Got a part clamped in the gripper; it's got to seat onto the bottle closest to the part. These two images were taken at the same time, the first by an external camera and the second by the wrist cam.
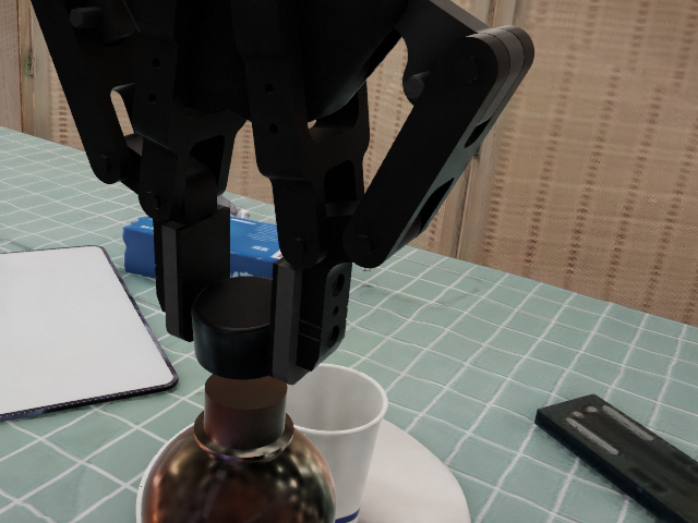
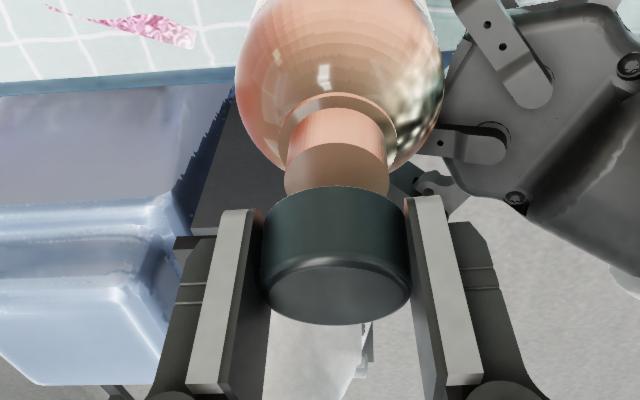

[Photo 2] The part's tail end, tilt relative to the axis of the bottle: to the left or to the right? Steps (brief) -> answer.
Leading end at [334, 229]
10 mm back along its center line: [335, 270]
If it were straight, that would be at [333, 265]
The difference has a component of 1.6 px to the right
At about 4.93 px/mm, that's 1.6 / 4.93 = 0.3 mm
Its tail end leans asin(0.3 / 10) = 2° that way, so its leading end points to the left
Answer: right

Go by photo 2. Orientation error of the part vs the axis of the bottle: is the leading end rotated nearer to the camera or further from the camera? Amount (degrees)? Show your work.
Leading end at [334, 229]
10 mm back along its center line: [335, 270]
If it were straight, that would be at [333, 265]
The difference has a component of 5.0 px further from the camera
At about 3.07 px/mm, that's 5.0 / 3.07 = 1.6 mm
Its tail end leans asin(1.6 / 10) = 9° that way, so its leading end points nearer to the camera
Answer: 9° nearer
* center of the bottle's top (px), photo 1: [246, 386]
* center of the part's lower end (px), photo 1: [247, 347]
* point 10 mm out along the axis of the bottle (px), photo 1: [247, 357]
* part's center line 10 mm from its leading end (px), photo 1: [245, 319]
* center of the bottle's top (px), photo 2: [336, 185]
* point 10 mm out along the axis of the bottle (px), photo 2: [335, 215]
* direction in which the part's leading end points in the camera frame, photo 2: [0.01, -0.80, 0.60]
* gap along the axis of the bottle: 13.8 mm
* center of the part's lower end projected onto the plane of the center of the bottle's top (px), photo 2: [335, 186]
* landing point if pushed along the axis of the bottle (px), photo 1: [245, 386]
